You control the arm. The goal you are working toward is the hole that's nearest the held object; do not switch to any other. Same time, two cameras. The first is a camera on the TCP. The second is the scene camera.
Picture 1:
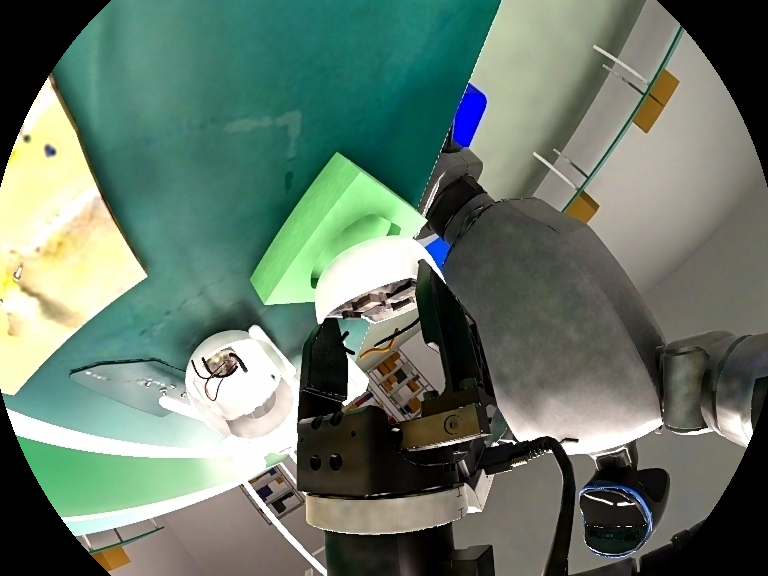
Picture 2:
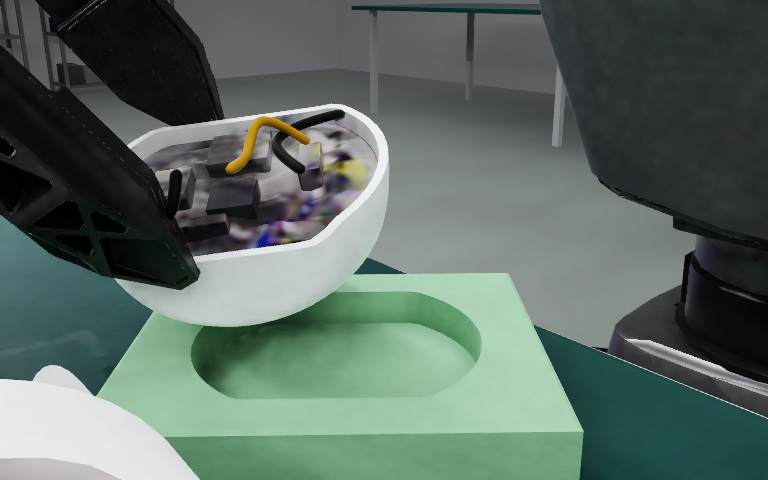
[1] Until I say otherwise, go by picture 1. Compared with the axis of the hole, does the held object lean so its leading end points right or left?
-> right
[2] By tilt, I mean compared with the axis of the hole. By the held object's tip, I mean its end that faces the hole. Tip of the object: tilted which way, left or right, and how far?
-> 20° to the right
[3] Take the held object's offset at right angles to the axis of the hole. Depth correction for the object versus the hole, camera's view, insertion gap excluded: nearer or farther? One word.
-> farther
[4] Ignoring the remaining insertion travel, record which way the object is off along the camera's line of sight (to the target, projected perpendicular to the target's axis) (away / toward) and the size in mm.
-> Toward, 24.8 mm
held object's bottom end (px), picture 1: [371, 262]
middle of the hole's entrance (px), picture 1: [358, 256]
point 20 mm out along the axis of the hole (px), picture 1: [375, 275]
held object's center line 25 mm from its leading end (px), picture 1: [385, 299]
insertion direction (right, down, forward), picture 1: [-0.63, -0.71, 0.30]
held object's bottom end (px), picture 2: [259, 254]
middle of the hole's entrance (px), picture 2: [337, 337]
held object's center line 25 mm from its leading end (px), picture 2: [238, 181]
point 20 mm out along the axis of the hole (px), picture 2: [335, 271]
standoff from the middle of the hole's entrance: 21.4 mm
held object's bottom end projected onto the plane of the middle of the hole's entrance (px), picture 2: [263, 322]
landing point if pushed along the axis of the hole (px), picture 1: [351, 240]
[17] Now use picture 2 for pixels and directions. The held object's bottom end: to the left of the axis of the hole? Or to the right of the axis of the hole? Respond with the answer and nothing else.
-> left
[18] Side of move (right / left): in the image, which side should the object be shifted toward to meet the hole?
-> Right
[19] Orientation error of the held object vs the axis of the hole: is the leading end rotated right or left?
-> right
